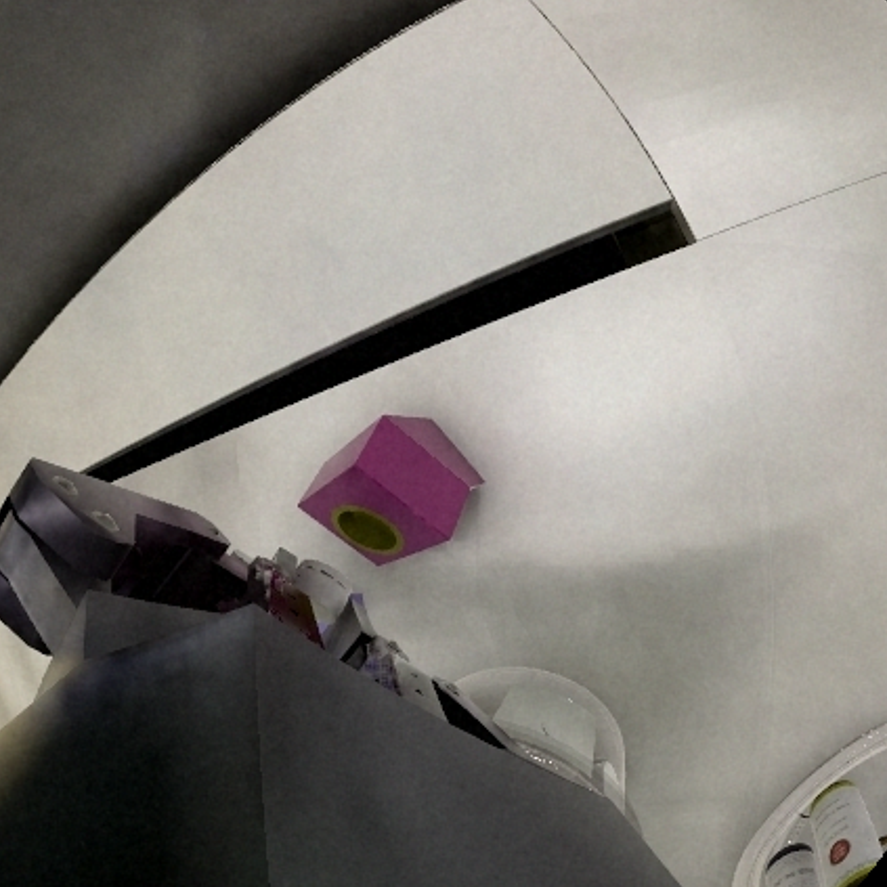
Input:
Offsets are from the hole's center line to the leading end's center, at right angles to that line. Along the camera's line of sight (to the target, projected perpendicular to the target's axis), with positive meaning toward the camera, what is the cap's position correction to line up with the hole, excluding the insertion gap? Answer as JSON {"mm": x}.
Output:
{"mm": 7}
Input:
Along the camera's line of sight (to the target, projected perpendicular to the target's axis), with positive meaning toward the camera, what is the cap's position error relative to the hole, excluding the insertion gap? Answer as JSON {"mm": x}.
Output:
{"mm": -7}
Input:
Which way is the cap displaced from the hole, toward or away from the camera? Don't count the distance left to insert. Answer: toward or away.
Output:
away
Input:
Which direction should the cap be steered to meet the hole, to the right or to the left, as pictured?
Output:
It should be steered to the right.
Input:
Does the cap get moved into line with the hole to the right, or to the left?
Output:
right
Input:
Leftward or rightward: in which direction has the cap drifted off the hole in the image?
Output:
Leftward
